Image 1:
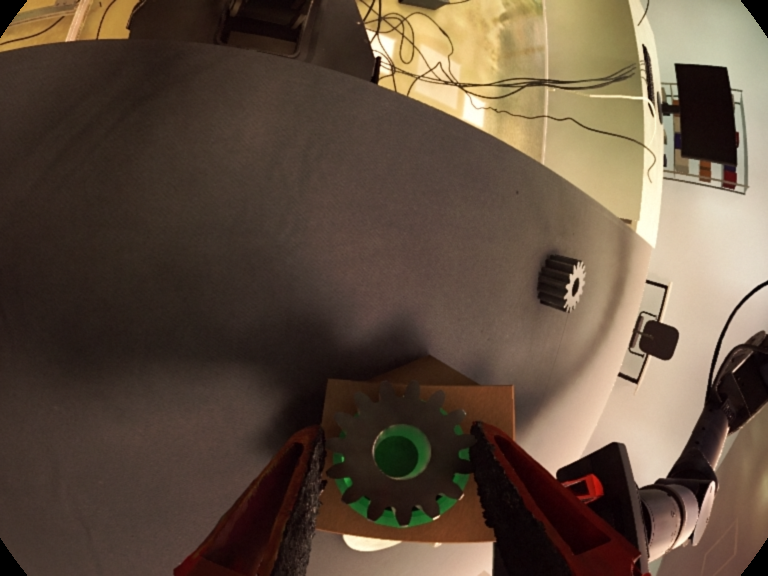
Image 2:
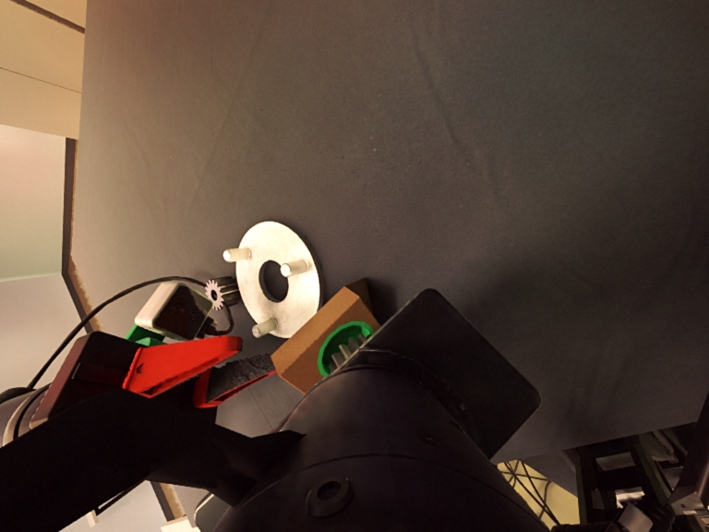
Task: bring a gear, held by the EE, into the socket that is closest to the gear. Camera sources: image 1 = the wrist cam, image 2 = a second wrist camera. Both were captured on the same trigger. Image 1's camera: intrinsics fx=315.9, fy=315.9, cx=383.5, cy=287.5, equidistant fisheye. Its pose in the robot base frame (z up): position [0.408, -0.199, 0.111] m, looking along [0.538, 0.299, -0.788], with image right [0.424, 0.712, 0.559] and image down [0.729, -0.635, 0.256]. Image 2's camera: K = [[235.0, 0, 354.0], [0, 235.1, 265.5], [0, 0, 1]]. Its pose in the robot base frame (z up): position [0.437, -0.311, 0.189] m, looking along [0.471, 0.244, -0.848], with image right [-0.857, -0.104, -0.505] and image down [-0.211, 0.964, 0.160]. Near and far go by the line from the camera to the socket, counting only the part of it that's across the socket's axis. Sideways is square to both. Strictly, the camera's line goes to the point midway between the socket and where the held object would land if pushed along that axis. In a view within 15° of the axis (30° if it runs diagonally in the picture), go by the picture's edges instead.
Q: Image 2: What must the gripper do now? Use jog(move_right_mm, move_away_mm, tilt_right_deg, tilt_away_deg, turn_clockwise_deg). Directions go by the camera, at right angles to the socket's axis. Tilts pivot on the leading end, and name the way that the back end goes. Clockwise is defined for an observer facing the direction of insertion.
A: jog(-1.3, -1.9, 7, -3, 0)
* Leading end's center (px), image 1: [396, 456]
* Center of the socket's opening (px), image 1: [400, 462]
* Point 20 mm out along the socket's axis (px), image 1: [396, 462]
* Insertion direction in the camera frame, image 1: [0.11, 0.52, 0.84]
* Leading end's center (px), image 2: [355, 357]
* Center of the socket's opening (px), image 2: [348, 351]
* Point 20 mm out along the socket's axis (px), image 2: [362, 367]
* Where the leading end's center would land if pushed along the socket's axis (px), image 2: [350, 351]
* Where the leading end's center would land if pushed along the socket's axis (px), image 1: [397, 457]
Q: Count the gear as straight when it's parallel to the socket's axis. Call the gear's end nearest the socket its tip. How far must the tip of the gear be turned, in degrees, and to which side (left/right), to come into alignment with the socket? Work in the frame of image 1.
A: 7.7 degrees, right
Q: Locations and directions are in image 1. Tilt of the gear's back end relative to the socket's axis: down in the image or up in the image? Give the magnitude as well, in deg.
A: Up, 1.9 degrees
